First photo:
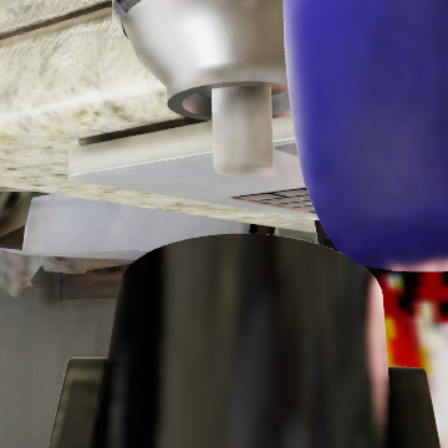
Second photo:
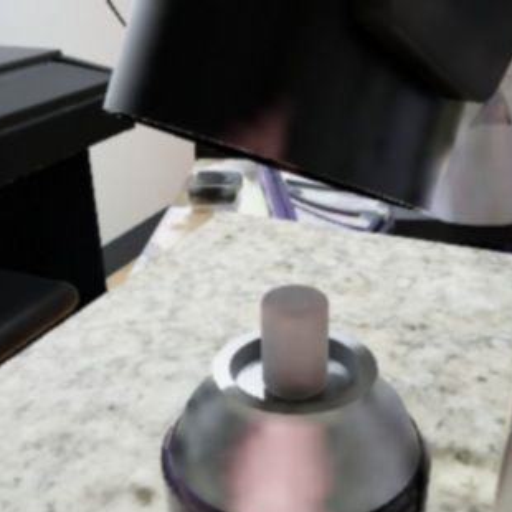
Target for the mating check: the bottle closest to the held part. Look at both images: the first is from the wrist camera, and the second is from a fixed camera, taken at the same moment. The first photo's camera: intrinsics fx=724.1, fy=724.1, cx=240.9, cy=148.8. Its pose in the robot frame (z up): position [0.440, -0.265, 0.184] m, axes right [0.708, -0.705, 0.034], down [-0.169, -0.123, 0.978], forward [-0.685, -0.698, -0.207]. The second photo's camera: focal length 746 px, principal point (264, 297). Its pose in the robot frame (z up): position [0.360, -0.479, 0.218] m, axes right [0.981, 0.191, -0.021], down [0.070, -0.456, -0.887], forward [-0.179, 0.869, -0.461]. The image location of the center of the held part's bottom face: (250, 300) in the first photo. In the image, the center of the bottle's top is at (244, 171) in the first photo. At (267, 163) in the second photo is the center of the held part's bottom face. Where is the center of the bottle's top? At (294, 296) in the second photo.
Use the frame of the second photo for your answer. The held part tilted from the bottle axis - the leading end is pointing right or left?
Left
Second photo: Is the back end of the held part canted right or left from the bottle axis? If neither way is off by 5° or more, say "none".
Right
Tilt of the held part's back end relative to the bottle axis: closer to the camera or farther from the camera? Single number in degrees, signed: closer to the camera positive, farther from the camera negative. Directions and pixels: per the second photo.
-19.0
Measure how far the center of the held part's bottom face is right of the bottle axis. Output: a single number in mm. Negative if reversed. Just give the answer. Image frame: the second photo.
-4
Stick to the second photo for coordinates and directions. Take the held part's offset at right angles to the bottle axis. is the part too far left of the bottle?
yes
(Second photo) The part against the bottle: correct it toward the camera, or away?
away
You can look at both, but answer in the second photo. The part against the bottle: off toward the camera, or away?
toward the camera
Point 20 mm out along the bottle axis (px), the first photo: (247, 274)
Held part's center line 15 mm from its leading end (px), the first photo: (247, 374)
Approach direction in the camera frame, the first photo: [-0.03, -0.98, 0.21]
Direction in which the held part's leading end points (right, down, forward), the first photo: [0.04, -0.79, 0.62]
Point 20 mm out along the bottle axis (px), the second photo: (294, 186)
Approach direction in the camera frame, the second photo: [0.02, 0.89, 0.46]
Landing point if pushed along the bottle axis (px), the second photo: (270, 306)
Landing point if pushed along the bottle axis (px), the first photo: (245, 176)
